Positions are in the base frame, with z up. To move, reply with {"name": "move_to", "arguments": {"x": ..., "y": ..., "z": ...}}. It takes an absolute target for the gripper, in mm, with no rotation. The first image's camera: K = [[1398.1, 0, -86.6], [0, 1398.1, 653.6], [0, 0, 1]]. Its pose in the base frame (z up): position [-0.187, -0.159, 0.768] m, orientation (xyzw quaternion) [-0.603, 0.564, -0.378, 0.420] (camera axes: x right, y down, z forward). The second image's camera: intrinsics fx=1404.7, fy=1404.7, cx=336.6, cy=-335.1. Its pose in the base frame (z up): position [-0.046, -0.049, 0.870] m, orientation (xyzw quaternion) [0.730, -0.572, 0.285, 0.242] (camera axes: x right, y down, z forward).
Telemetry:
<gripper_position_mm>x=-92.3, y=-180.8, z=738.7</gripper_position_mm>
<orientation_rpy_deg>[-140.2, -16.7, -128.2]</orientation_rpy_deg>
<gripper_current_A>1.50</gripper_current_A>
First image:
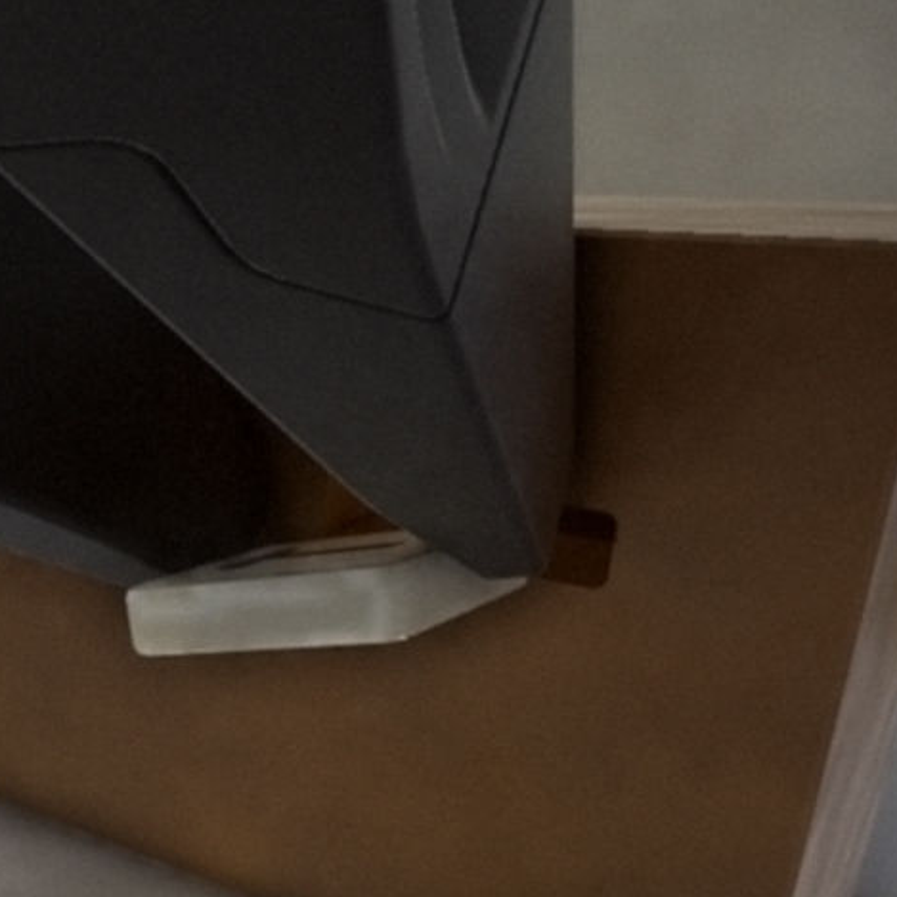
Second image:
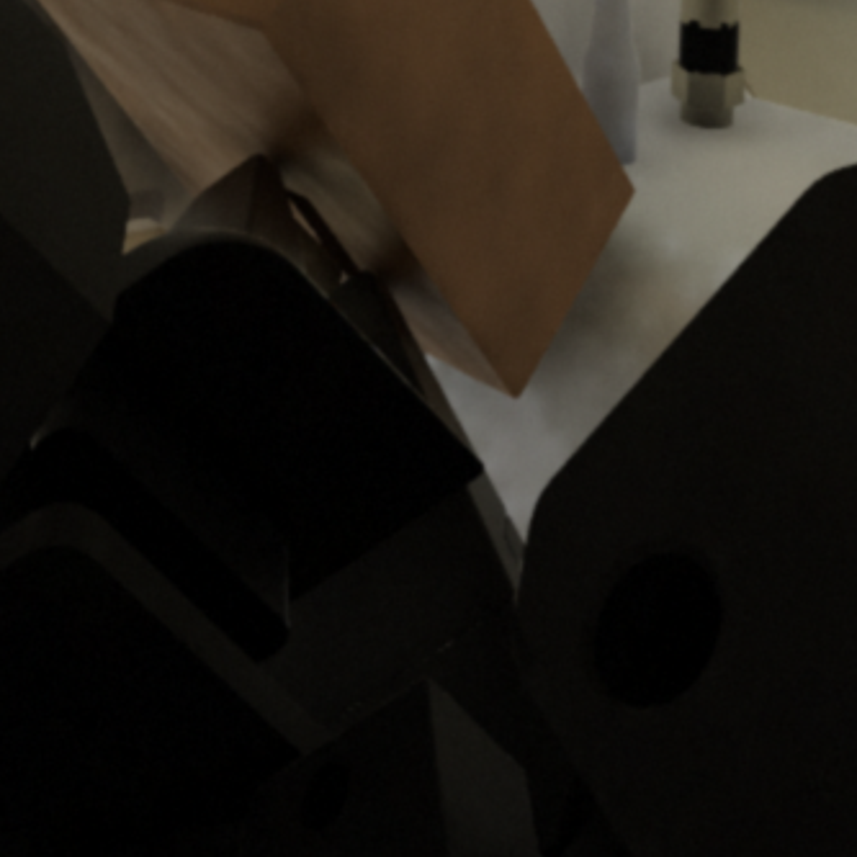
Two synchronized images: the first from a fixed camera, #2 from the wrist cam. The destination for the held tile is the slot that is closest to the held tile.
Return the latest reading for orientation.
[-140.2, -16.7, -128.2]
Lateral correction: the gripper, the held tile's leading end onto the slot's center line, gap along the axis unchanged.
{"name": "move_to", "arguments": {"x": -94.7, "y": -183.8, "z": 741.9}}
